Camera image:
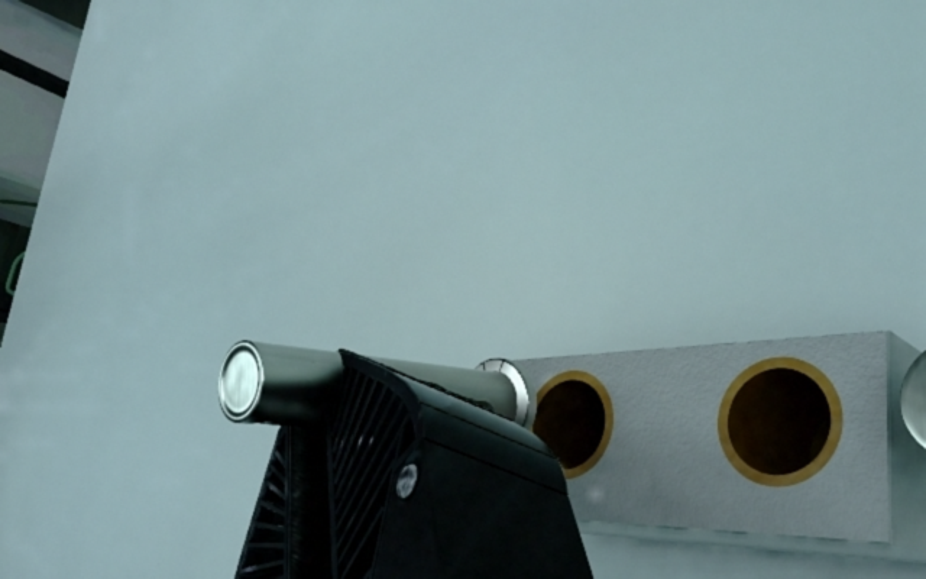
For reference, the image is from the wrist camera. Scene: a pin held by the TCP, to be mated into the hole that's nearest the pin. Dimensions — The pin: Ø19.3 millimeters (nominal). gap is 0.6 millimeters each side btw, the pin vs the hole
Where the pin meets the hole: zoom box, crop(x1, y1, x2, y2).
crop(320, 19, 880, 579)
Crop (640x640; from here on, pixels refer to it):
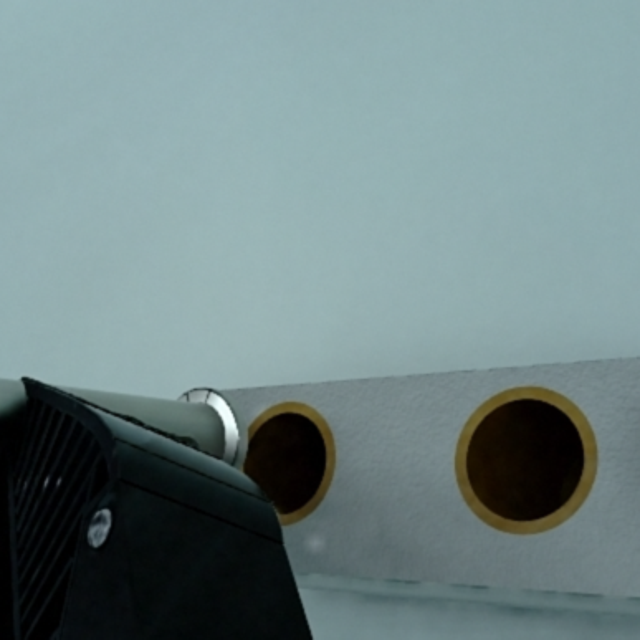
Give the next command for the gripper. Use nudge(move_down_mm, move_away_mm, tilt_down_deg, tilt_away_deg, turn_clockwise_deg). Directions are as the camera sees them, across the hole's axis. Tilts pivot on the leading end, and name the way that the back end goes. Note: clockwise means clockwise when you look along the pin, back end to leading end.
nudge(-0.2, 0.4, -8, 2, 0)
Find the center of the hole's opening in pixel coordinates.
(283, 462)
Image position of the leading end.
(208, 441)
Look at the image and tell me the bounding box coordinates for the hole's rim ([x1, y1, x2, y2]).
[243, 412, 326, 514]
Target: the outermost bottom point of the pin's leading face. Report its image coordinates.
(198, 492)
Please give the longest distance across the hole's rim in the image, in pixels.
104 px
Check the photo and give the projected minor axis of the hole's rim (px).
81 px
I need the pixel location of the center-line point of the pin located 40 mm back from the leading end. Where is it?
(39, 425)
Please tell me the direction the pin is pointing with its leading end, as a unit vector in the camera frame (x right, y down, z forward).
[0.70, 0.15, 0.70]
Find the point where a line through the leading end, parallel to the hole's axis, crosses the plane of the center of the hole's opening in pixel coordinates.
(284, 464)
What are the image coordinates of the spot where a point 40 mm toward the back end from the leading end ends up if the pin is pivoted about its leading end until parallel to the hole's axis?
(43, 390)
